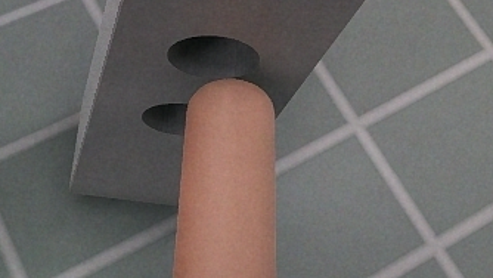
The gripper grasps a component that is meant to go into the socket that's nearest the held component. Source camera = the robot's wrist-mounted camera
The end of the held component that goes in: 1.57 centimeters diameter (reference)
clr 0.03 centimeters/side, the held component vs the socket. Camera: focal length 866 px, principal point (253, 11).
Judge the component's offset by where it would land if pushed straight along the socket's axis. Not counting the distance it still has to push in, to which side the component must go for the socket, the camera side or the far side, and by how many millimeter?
To the camera side, 7.9 mm.

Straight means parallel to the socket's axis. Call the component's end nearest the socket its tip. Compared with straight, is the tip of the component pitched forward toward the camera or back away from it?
The tip is pitched back away from the camera.

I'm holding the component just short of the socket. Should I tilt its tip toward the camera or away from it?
Toward the camera.

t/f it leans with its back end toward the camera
true

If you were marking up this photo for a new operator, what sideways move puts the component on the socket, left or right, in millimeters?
Left, 3.6 mm

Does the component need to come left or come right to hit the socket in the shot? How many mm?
Left, 3.6 mm

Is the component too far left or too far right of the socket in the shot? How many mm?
Right, 3.6 mm
